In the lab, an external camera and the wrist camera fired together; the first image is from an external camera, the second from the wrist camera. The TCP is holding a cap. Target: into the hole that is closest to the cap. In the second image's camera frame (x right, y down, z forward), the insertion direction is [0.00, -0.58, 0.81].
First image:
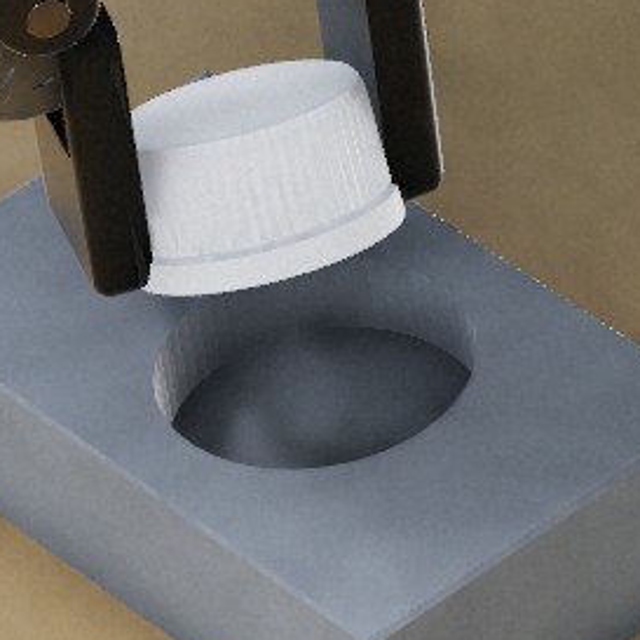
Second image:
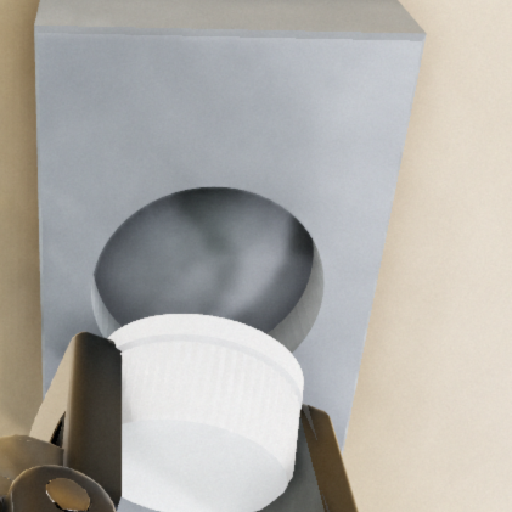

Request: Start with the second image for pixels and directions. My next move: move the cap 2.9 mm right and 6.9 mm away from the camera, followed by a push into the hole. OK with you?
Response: Not yet. That move goes the wrong way. Swing the cap's rear end 13 deg right and 20 deg toward the camera, pivoting on its leading end. Move the cap 2.9 mm right and 6.9 mm toward the camera. Then guide it straight in.
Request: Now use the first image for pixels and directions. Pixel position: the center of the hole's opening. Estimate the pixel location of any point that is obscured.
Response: (314, 362)
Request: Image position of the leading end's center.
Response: (269, 246)
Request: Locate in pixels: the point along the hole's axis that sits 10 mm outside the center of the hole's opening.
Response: (303, 293)
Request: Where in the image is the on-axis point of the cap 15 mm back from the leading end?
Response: (236, 119)
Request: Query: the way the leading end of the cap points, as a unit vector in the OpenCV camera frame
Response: [0.25, 0.93, 0.28]
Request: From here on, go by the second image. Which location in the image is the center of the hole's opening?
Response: (207, 294)
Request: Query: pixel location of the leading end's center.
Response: (199, 375)
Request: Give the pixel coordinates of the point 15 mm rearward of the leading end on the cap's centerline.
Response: (186, 461)
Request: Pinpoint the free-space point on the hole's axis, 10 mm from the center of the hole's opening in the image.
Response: (212, 328)
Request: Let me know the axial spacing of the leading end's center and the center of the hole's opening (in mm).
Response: 11.7 mm
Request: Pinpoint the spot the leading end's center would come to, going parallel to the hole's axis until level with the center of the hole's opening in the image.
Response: (194, 333)
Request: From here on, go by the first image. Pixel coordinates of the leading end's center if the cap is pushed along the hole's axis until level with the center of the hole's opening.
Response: (283, 327)
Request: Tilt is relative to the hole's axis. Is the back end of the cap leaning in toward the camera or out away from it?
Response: away
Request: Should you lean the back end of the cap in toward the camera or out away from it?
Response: toward
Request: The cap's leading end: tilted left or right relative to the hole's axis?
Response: Right
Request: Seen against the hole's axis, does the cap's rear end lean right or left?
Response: Left
